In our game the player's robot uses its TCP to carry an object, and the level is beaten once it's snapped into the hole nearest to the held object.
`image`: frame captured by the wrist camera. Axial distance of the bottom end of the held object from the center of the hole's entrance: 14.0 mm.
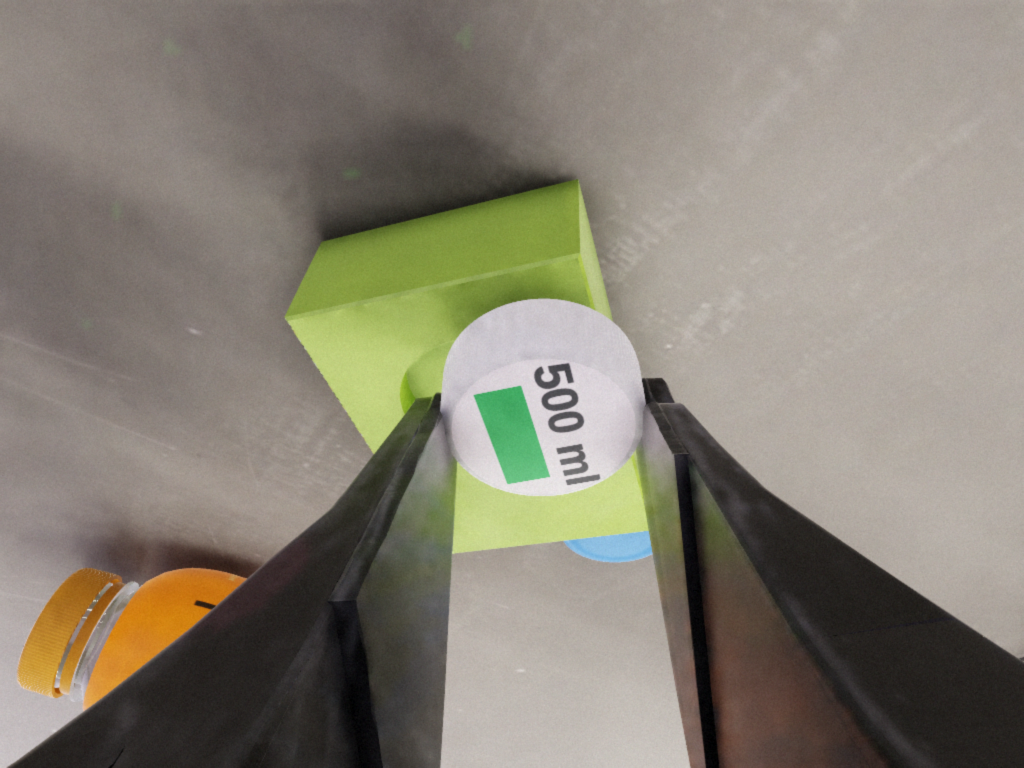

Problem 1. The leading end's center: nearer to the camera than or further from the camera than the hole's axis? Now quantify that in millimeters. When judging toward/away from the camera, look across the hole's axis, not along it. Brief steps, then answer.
Leading end at (541, 381), hole at (486, 404)
Gap along the axis ≈ 14.0 mm
Pushed straight in, it lands at (543, 329)
Its miss has a component of 79.5 px nearer to the camera
Scale that way ≈ 3.82 px/mm
Offset = 79.5 / 3.82 = 20.8 mm
Answer: 20.8 mm nearer
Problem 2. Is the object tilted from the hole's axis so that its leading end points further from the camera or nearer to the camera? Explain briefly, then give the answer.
Leading end at (541, 381)
10 mm back along its center line: (542, 422)
If it were straight, that would be at (539, 425)
The difference has a component of 3.6 px nearer to the camera
At about 4.39 px/mm, that's 3.6 / 4.39 = 0.8 mm
Its back end leans asin(0.8 / 10) = 5° that way, so its leading end points further from the camera
Answer: Further
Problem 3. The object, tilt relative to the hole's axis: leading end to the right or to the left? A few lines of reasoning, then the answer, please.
Leading end at (541, 381)
10 mm back along its center line: (542, 422)
If it were straight, that would be at (539, 425)
The difference has a component of 3.1 px to the right
At about 6.39 px/mm, that's 3.1 / 6.39 = 0.5 mm
Its back end leans asin(0.5 / 10) = 3° that way, so its leading end points to the left
Answer: Left
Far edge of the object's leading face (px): (533, 451)
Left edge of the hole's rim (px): (399, 397)
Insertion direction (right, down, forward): [0.06, -0.69, 0.72]
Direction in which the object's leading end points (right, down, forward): [0.01, -0.63, 0.78]
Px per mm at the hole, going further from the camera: 3.4
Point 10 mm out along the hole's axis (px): (482, 441)
